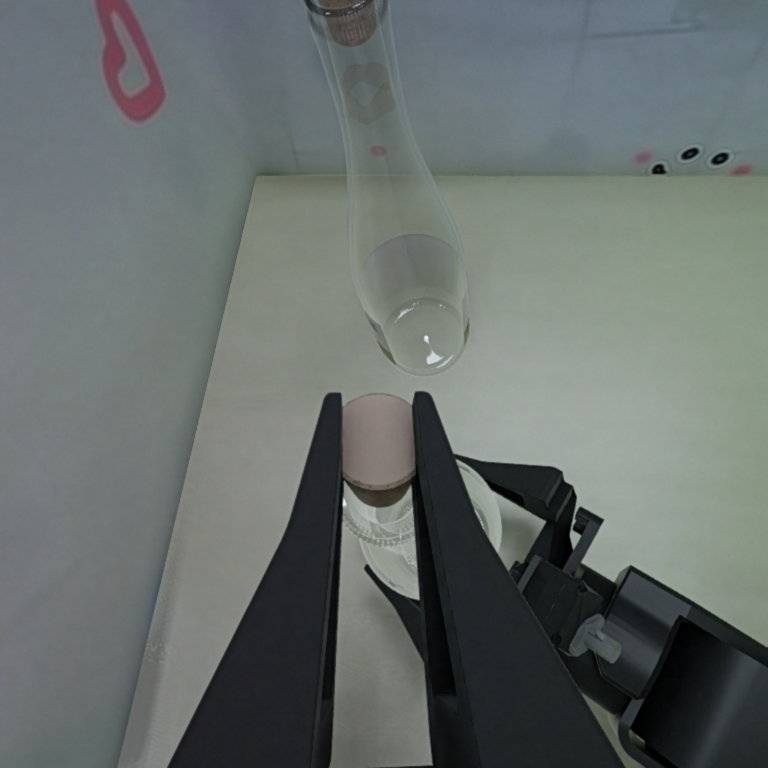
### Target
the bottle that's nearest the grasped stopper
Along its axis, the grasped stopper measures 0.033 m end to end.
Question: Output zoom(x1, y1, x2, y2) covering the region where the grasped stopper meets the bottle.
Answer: zoom(320, 400, 470, 550)
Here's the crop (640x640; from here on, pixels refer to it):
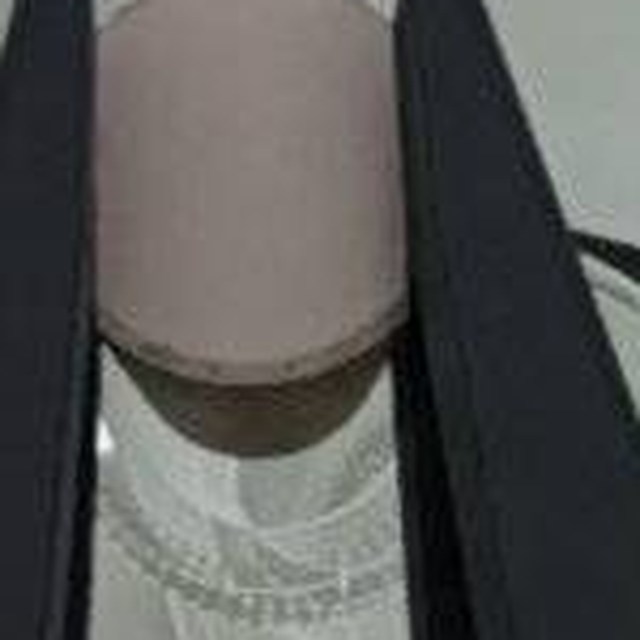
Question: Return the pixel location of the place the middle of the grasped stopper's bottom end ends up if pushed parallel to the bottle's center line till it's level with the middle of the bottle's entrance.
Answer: (262, 338)
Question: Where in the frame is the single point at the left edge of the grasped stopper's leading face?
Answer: (126, 331)
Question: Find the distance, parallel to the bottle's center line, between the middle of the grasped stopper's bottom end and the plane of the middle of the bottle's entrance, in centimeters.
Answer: Can't tell exactly from nearly end-on: about 0.00 to 0.60 cm. A look from the side would settle it.
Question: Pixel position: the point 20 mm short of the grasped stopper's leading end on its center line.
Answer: (251, 240)
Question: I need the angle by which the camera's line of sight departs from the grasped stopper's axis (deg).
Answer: 15
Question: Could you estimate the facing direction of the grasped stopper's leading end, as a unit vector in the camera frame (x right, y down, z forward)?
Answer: [0.01, 0.42, 0.91]
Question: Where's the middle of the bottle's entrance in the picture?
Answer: (262, 367)
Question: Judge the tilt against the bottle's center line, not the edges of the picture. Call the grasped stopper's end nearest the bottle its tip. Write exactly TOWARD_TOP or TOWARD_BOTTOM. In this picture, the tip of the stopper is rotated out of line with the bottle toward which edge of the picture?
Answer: TOWARD_BOTTOM
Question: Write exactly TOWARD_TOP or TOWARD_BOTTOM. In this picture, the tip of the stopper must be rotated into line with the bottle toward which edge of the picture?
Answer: TOWARD_TOP
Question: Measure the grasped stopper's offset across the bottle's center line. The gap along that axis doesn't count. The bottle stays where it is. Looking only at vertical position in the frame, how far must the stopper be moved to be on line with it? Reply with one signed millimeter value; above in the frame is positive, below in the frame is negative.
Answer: -1.9 mm
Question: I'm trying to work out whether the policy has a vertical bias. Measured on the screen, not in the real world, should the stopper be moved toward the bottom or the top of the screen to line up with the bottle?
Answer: Bottom
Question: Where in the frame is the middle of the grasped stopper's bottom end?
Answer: (256, 333)
